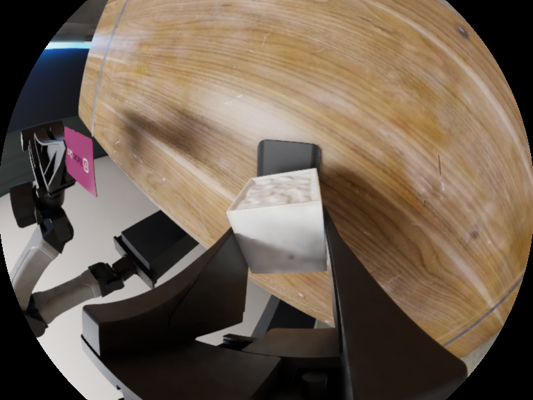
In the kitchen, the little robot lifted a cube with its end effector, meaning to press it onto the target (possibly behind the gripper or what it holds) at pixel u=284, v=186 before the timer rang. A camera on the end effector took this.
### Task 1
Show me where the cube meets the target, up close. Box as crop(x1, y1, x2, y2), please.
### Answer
crop(190, 110, 380, 300)
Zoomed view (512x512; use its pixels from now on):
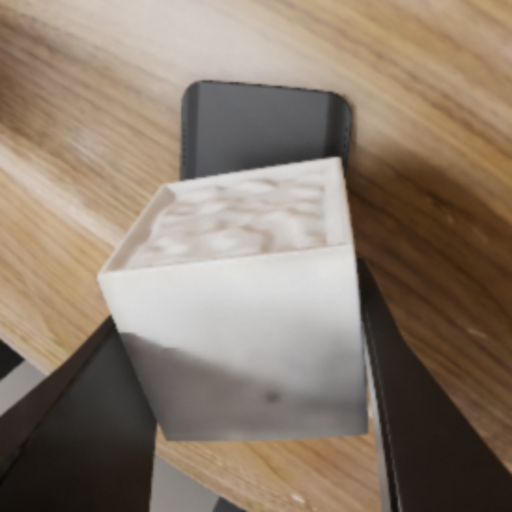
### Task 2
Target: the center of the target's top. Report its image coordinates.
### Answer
(254, 206)
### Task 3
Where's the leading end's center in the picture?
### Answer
(265, 250)
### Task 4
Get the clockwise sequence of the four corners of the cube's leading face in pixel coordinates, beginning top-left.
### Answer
(161, 183), (340, 155), (359, 311), (204, 325)
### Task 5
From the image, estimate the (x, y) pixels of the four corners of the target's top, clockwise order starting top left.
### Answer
(193, 79), (335, 92), (306, 324), (187, 298)
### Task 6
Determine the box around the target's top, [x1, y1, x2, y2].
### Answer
[187, 79, 335, 324]
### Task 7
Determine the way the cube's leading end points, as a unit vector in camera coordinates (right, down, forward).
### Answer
[0.20, -0.47, 0.86]
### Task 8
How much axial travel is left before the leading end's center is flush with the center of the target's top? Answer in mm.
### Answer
34 mm
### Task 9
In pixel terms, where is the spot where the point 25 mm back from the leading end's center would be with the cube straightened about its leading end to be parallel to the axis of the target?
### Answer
(242, 284)
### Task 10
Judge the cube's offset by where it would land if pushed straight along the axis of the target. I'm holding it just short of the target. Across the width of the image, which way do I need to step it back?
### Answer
To the left.
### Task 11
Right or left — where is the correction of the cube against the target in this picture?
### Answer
Left
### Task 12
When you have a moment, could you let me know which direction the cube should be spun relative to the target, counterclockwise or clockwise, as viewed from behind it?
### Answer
Clockwise
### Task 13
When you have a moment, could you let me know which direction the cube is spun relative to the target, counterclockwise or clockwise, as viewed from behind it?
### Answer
Counterclockwise
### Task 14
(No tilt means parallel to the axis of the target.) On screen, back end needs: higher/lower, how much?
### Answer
Higher, 6.4°
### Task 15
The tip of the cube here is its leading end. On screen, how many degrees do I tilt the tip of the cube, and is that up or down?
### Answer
6.4°, down
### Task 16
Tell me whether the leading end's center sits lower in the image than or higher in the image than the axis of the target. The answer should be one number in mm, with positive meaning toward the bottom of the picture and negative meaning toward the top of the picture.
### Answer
+2
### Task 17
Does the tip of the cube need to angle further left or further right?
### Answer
Further right
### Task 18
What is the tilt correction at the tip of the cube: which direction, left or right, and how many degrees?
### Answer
Right, 9.4°
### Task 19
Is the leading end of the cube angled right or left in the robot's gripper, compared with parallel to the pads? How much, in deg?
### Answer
0.0 degrees
